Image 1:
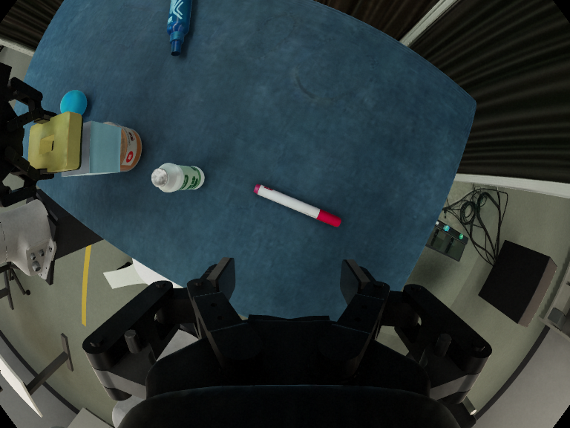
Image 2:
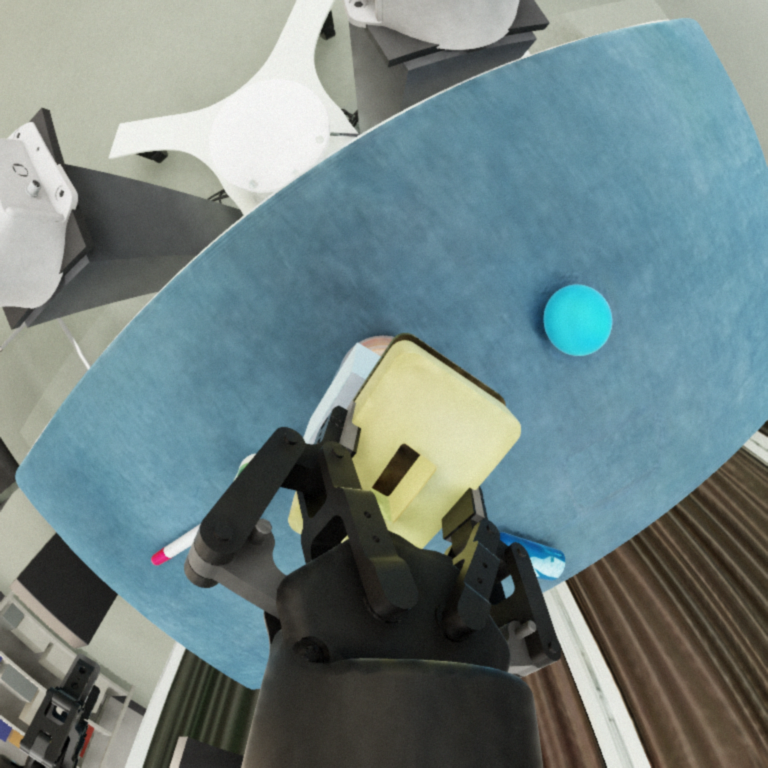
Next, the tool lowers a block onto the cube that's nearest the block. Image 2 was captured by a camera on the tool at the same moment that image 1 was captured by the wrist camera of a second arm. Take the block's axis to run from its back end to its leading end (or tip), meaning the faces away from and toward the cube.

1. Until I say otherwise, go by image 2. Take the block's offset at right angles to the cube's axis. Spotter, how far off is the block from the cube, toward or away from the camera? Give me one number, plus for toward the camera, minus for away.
+10.1 mm
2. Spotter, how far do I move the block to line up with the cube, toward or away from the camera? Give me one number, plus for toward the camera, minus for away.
-10.1 mm
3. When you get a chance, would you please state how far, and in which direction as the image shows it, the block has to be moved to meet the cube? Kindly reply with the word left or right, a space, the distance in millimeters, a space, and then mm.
left 12.8 mm
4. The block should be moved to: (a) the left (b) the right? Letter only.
a
